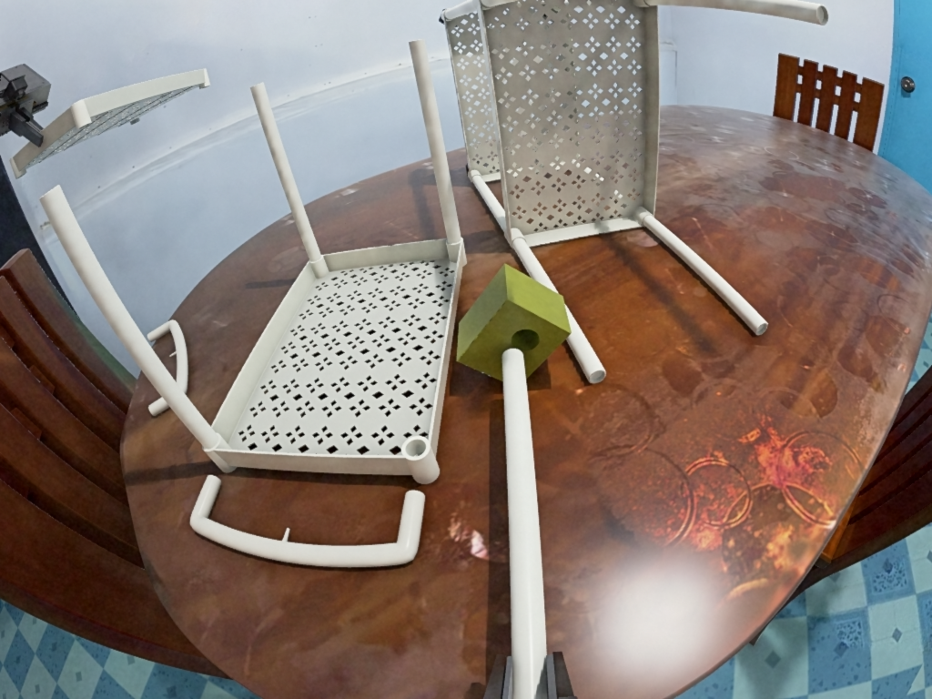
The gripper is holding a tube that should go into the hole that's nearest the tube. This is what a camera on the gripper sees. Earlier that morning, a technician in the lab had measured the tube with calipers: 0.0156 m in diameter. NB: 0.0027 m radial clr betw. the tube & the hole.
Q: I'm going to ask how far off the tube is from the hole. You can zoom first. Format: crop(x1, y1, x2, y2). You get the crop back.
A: crop(450, 300, 570, 420)
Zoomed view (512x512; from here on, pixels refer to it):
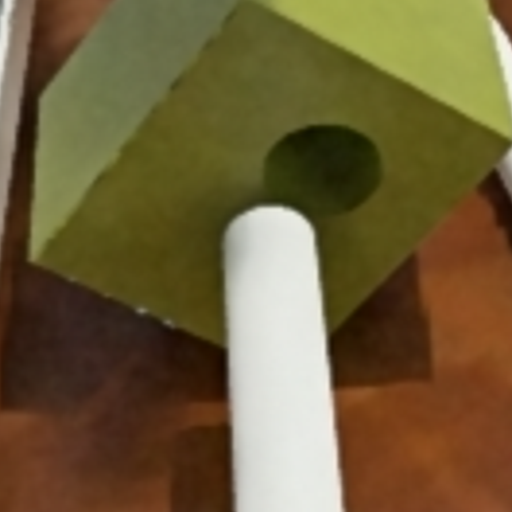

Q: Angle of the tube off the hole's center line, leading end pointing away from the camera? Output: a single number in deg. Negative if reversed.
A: +2.5

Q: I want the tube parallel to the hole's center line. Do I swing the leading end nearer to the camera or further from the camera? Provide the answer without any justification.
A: Nearer

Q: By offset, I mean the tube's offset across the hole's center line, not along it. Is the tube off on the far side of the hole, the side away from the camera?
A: Yes

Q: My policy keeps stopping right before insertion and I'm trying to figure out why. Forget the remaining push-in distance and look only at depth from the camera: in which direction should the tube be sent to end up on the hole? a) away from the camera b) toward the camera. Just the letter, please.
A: b

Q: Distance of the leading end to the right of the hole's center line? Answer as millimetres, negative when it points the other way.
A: -10.3

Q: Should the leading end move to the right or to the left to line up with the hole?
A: Right

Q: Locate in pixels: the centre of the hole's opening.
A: (322,171)

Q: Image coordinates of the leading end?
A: (268,241)

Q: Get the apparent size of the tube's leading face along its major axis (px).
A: 91

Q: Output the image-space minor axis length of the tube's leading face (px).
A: 69

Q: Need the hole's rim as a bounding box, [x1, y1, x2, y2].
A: [261, 124, 383, 217]

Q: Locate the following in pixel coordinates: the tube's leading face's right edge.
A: (313,237)

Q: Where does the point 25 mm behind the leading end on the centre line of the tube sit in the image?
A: (276,343)

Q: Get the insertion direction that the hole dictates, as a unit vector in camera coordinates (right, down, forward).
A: [0.03, -0.67, 0.74]

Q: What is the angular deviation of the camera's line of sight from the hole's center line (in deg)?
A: 41.4

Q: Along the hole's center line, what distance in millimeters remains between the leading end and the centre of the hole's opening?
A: 6.7 mm

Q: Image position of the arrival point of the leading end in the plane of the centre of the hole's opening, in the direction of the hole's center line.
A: (266,215)

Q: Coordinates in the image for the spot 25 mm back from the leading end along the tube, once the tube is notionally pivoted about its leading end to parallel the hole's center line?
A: (275,348)

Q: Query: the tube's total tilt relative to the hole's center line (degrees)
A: 2.5
